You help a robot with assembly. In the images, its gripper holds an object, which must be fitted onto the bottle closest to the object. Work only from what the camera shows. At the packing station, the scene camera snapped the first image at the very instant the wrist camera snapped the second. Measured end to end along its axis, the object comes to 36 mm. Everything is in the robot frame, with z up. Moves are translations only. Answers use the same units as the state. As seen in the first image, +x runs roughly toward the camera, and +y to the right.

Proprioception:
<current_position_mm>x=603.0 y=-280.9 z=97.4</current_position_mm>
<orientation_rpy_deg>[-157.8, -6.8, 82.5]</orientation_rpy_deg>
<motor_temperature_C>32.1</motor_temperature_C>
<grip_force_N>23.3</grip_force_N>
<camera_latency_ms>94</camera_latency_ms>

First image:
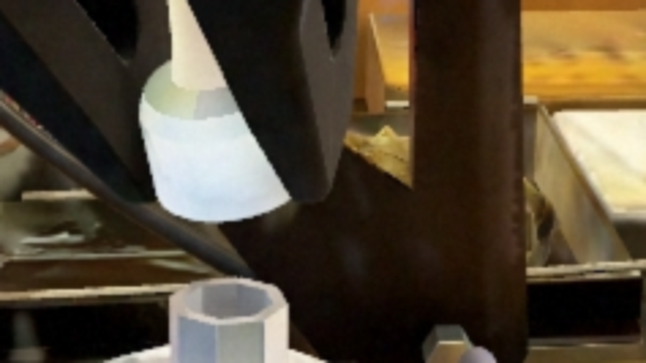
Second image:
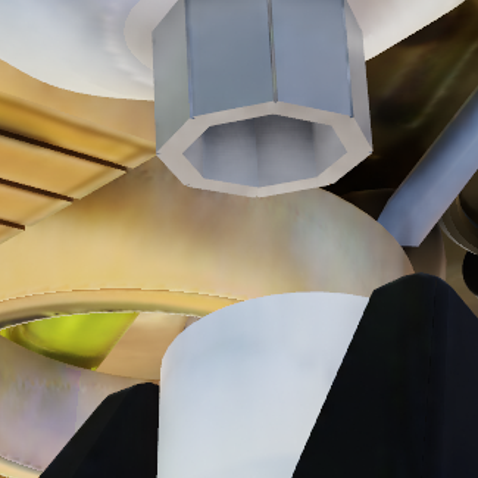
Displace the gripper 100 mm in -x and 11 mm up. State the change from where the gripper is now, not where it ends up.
x=-100.0 y=0.0 z=11.0
